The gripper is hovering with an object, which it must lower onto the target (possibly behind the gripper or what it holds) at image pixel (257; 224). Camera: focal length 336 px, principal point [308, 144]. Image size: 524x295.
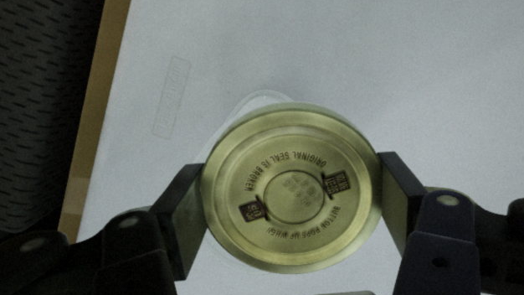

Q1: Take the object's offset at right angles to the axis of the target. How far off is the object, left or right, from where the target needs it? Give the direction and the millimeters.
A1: 13.9 mm right
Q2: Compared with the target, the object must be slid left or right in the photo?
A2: Left
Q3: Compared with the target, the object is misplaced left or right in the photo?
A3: Right
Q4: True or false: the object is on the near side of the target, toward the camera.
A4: True
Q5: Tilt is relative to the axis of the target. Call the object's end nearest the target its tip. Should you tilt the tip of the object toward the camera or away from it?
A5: away
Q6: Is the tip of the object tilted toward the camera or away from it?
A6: toward
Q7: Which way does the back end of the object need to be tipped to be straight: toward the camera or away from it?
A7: The back end needs to be tipped toward the camera.
